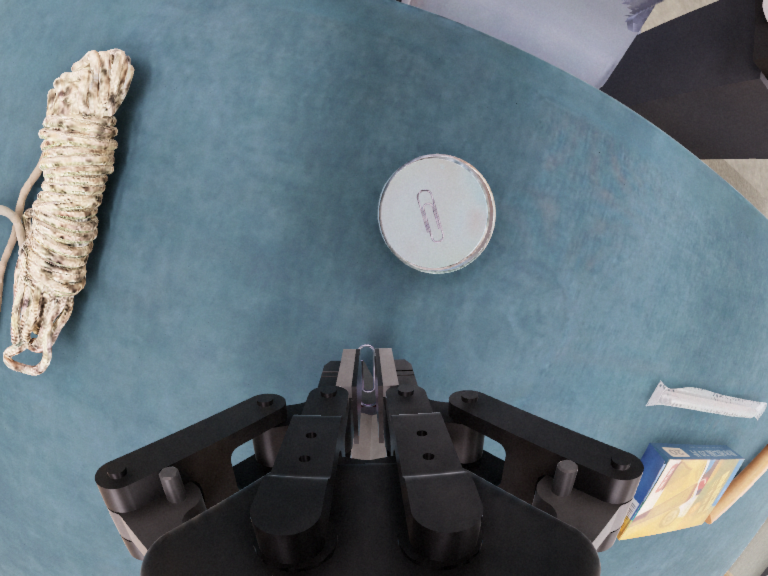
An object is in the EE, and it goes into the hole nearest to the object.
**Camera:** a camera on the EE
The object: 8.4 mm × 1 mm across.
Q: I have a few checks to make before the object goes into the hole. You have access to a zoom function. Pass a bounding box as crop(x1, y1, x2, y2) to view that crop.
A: crop(320, 340, 420, 440)
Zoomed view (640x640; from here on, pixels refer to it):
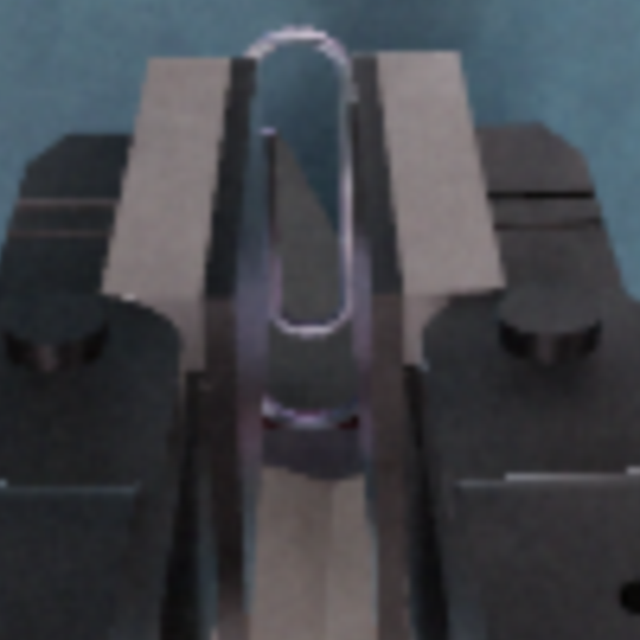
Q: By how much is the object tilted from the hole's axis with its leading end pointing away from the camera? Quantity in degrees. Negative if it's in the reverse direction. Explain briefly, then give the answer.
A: If it were straight, the object would be seen about 60° from end-on
It's seen about 61° from end-on
Its back end leans 61 - 60 = 1° away from the camera, so its leading end points toward the camera
Final answer: -1
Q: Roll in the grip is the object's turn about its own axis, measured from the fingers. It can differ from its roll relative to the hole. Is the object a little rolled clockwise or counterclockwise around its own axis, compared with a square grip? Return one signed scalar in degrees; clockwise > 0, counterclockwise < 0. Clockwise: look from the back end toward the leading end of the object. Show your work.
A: Across its leading end, its midline runs from [265, 431] to [363, 426]
Square in the fingers, that would run from [265, 429] to [363, 427]
So it's rolled about 3° counterclockwise
Final answer: -3
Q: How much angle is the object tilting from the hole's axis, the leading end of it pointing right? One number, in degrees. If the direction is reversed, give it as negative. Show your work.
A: Leading end at [314, 428]
20 mm back along its center line: [305, 155]
If it were straight, that would be at [327, 157]
The difference has a component of 22.2 px left
At about 15.7 px/mm, that's 22.2 / 15.7 = 1.4 mm
Its back end leans asin(1.4 / 20) = 4° that way, so its leading end points right
Final answer: 4
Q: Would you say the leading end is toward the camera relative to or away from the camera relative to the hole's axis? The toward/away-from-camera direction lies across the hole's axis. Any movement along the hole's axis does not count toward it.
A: toward
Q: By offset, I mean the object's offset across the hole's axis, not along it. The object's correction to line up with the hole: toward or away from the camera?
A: Away
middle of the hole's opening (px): [322, 419]
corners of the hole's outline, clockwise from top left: [248, 410], [393, 410], [397, 427], [250, 427]
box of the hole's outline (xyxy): [248, 410, 397, 427]
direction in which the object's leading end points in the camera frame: [0.02, 0.98, 0.20]
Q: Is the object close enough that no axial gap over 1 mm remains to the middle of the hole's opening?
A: yes
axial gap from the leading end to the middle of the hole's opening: 0.1 mm
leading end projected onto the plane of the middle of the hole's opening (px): [314, 429]
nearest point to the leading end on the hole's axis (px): [322, 417]
